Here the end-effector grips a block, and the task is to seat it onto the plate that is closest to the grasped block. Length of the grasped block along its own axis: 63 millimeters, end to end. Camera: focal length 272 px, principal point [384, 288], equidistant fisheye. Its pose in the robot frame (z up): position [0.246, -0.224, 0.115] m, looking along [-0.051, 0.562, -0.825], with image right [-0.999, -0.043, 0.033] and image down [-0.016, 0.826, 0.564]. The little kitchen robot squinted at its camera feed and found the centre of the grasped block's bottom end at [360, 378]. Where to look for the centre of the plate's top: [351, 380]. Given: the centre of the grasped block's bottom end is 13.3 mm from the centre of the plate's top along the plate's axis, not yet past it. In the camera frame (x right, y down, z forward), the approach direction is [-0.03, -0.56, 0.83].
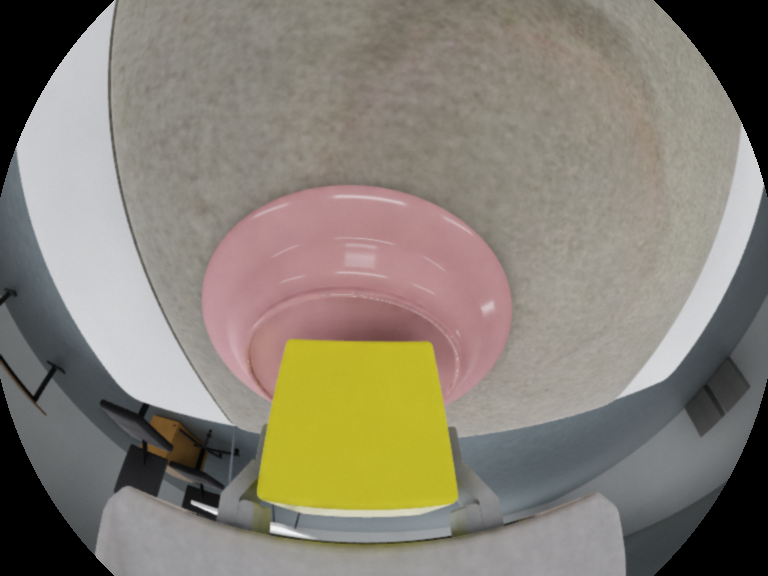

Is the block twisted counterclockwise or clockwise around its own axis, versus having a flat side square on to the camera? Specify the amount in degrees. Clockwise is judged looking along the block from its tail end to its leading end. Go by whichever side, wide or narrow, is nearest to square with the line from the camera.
Counterclockwise, 1.5°
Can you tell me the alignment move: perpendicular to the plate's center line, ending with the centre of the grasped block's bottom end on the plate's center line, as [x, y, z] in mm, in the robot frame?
[5.7, 19.8, 0.0]
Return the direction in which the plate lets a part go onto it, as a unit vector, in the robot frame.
[0.00, 0.00, -1.00]
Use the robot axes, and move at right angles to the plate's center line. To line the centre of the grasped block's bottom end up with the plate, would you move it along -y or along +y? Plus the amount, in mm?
+y, 19.8 mm
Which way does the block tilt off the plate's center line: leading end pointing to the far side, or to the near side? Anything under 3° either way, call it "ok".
Near side
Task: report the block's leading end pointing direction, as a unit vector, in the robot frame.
[0.01, -0.09, -1.00]
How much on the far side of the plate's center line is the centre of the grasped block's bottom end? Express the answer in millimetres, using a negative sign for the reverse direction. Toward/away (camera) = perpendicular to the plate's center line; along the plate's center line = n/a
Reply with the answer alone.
-20.1
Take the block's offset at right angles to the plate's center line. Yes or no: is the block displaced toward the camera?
Yes
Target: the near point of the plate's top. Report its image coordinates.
[354, 295]
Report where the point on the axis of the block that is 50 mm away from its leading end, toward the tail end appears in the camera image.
[358, 482]
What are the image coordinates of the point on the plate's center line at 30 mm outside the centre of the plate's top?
[348, 427]
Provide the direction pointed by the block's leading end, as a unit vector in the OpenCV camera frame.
[-0.04, -0.64, 0.77]
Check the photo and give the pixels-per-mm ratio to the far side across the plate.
1.0
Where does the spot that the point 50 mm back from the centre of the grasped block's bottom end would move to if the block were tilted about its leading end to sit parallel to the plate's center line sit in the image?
[357, 480]
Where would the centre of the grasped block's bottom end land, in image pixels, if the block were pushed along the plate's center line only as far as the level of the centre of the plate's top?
[360, 357]
